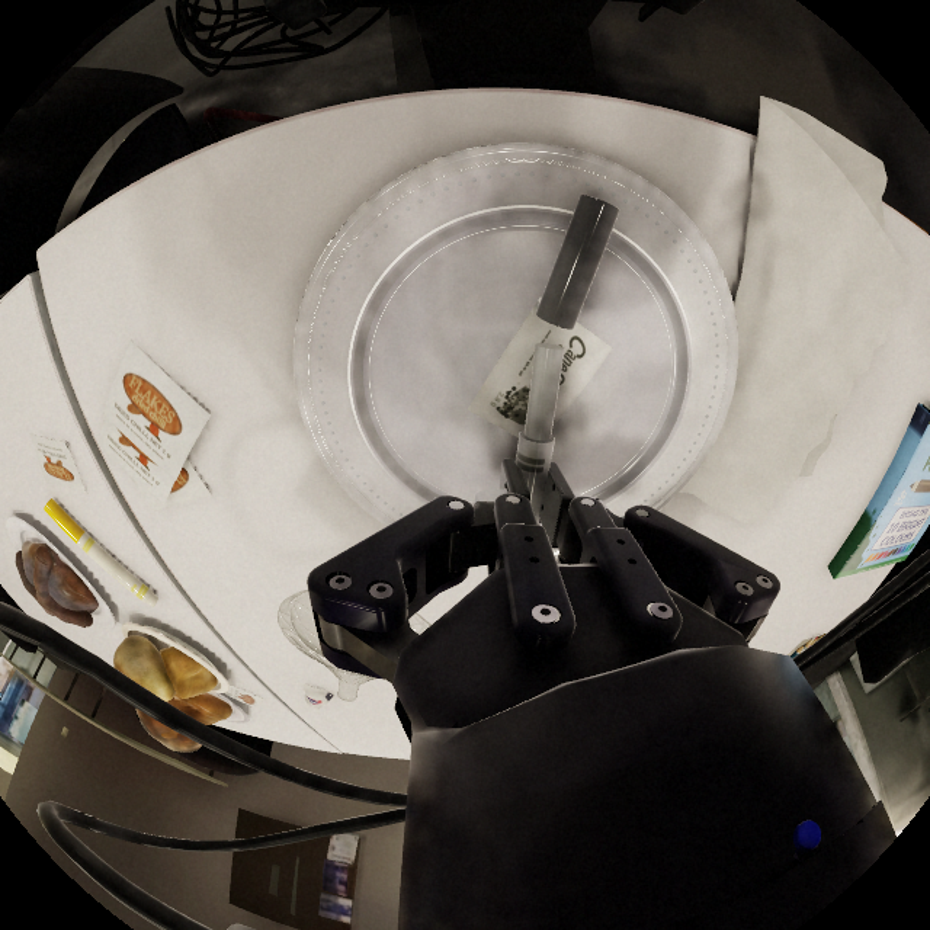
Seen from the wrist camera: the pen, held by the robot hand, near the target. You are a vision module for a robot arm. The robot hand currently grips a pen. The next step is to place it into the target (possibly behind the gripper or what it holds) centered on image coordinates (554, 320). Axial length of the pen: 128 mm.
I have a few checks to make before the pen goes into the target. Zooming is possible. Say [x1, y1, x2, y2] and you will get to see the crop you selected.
[460, 250, 650, 440]
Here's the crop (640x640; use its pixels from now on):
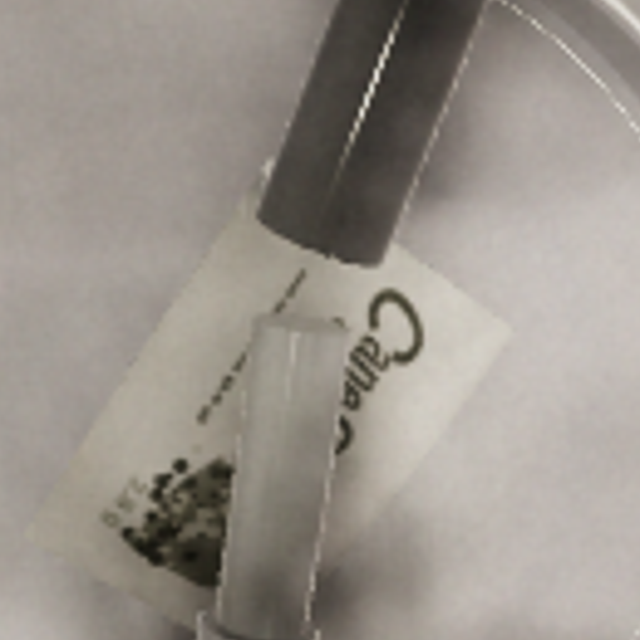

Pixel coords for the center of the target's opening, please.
(318, 238)

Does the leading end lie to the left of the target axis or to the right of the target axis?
right

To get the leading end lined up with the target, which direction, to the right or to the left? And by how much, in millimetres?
1.7 mm left

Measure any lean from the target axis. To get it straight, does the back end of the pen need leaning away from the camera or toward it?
Away from the camera

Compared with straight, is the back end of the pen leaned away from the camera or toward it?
Toward the camera

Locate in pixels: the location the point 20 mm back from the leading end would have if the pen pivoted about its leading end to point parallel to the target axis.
(238, 478)

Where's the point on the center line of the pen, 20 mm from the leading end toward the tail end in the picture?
(278, 495)

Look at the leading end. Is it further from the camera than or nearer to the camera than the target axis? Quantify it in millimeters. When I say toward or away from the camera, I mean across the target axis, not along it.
Can't tell exactly from this view: probably between 1.0 mm nearer and 10.0 mm further. A closer look or another angle would help.

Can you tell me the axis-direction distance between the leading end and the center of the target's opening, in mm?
10.0

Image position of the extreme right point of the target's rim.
(381, 264)

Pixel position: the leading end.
(302, 323)
